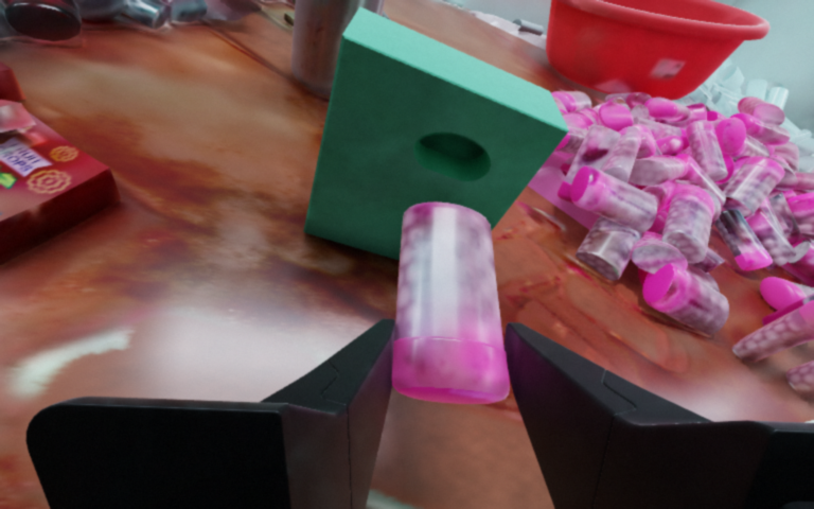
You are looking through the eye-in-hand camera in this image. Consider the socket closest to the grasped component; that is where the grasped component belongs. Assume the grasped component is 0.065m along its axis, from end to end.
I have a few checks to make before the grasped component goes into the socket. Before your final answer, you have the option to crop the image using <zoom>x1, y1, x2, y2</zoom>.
<zoom>210, 59, 660, 509</zoom>
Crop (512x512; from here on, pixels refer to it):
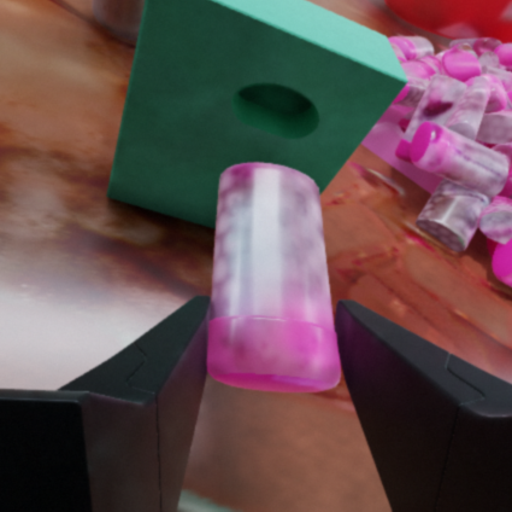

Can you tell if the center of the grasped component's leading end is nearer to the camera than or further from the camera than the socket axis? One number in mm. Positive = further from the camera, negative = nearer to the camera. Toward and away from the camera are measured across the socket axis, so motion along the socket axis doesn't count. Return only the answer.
4.3

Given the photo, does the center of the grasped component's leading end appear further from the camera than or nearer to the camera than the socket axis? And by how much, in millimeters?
4.3 mm further

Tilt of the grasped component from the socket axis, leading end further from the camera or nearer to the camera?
nearer

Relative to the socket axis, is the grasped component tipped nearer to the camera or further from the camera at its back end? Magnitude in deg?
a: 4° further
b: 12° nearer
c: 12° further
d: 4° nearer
c
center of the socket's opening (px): (276, 110)
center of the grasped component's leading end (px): (271, 182)
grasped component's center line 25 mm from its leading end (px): (273, 248)
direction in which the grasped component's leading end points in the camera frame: [0.04, -0.86, 0.51]
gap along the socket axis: 37.1 mm
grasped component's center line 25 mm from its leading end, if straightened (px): (272, 238)
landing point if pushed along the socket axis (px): (270, 120)
